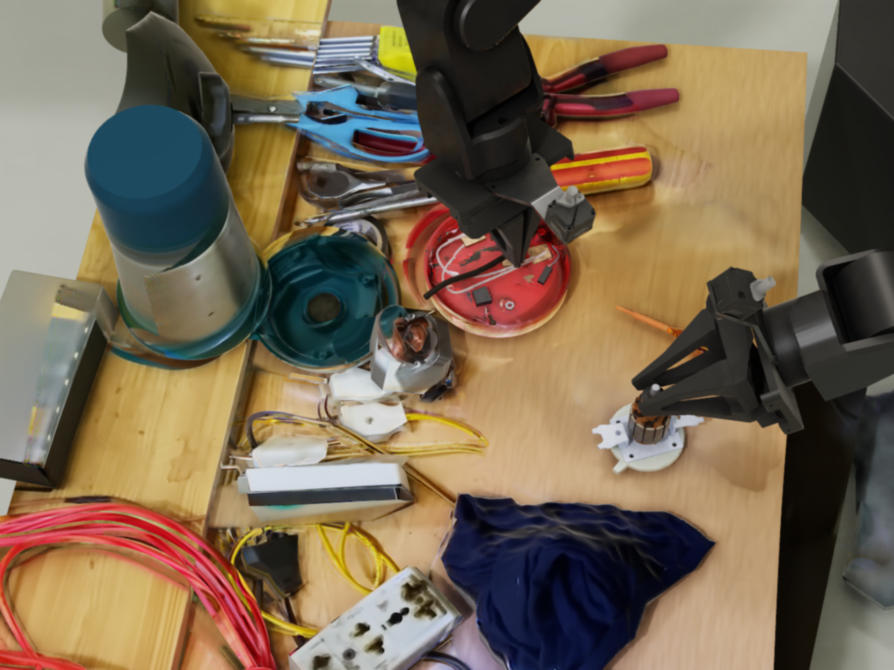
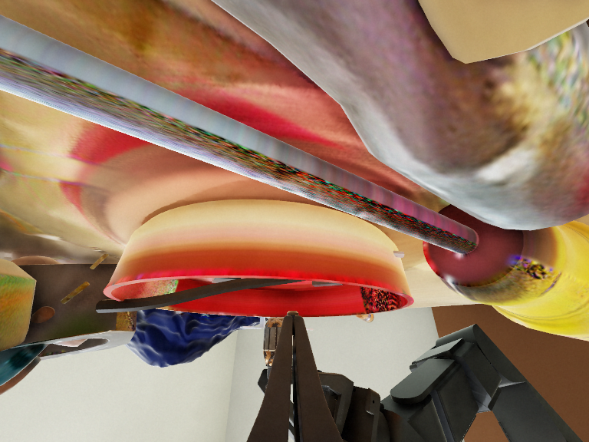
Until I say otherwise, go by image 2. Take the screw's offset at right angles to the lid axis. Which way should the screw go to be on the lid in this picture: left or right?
left
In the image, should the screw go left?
Yes
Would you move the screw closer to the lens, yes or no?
Yes
